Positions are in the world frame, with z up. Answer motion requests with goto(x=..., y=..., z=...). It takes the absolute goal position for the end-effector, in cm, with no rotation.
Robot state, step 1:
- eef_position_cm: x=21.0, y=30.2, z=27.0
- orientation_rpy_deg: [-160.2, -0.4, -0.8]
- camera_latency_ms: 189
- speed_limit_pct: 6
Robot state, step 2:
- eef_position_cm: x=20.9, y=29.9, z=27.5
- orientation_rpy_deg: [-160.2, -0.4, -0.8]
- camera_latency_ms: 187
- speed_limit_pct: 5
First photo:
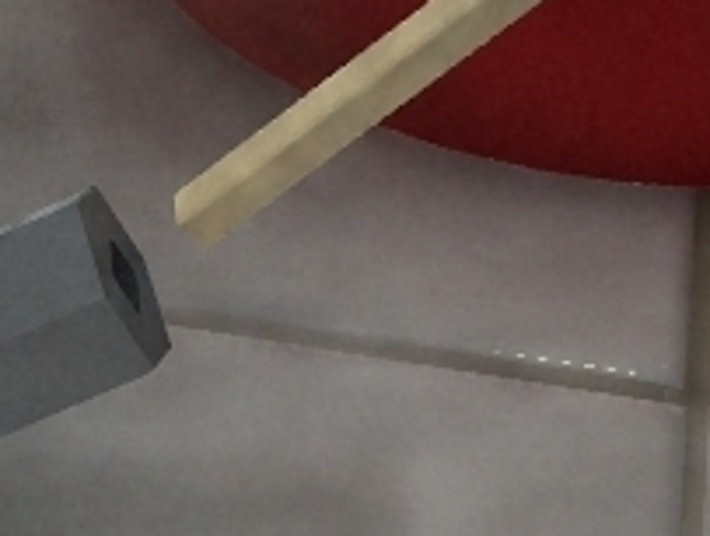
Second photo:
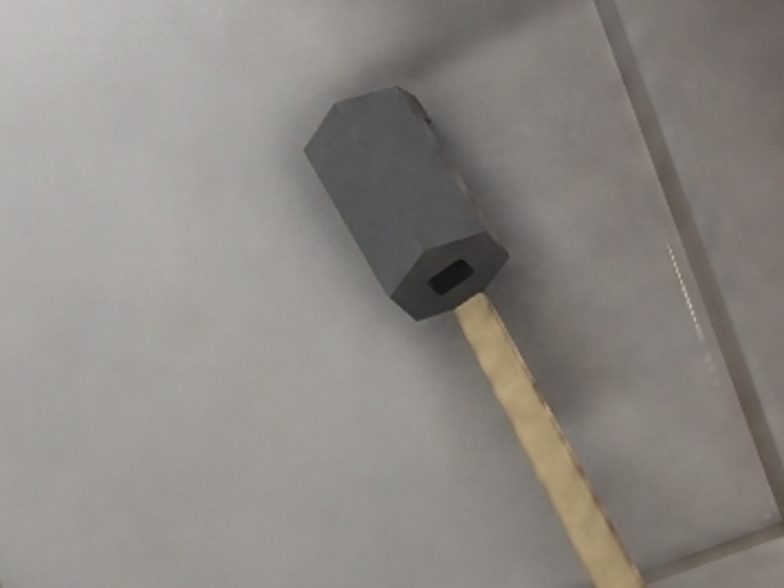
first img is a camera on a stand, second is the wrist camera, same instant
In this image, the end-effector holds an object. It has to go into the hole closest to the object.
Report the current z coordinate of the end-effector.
27.5
